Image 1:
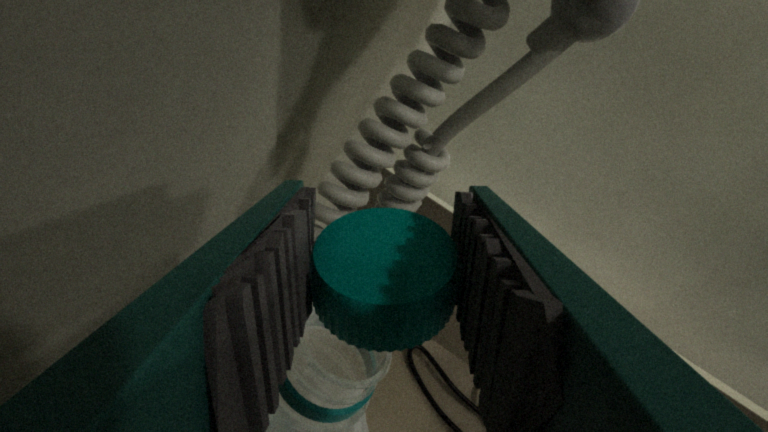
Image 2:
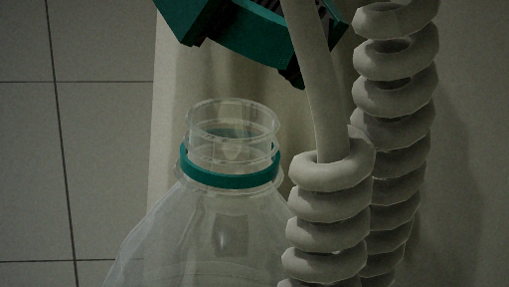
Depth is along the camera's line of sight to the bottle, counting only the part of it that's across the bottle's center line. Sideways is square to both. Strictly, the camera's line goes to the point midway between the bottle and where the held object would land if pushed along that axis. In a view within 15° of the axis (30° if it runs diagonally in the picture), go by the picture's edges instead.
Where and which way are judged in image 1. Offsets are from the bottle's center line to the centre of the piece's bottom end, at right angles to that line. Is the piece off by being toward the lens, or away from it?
Toward the lens, 3.2 mm.
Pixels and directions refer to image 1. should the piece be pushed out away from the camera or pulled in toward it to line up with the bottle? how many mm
pushed out away from the camera, 3.2 mm
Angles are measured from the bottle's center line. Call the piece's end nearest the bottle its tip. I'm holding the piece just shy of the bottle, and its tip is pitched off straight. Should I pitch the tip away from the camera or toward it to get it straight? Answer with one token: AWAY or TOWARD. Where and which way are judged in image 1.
TOWARD
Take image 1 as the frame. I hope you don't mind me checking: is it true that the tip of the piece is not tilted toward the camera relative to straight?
Yes
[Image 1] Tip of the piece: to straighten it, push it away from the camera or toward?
Toward
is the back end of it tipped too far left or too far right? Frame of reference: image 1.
left
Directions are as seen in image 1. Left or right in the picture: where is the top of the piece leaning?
Left
